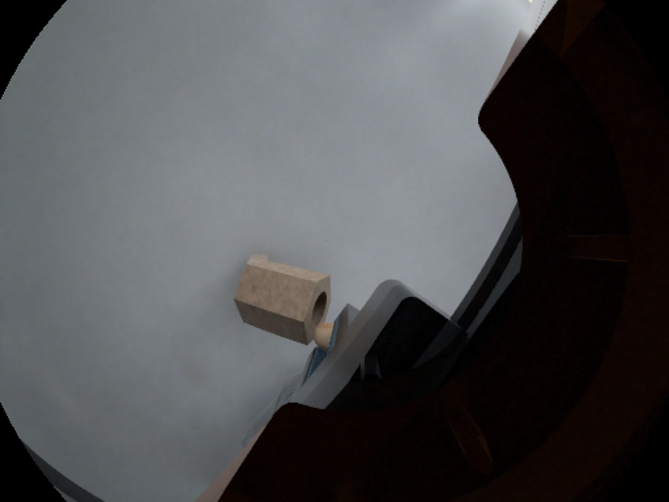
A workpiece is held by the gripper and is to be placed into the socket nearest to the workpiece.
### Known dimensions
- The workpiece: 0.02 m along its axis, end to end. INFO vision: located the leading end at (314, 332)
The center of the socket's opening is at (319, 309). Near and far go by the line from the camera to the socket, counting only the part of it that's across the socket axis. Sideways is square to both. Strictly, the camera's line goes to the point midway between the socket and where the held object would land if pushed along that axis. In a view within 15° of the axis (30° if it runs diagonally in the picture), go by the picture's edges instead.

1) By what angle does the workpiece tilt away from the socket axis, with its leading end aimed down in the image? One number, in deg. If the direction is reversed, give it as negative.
-1

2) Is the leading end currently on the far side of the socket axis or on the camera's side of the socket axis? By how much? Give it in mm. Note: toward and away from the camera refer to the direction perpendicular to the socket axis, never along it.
Camera's side, 7.3 mm

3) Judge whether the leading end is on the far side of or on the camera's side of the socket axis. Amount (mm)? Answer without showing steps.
Camera's side, 7.3 mm
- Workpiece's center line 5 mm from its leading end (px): (325, 335)
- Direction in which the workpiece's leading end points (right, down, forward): [-0.93, -0.18, 0.33]
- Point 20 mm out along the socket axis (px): (362, 320)
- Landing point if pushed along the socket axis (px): (308, 330)
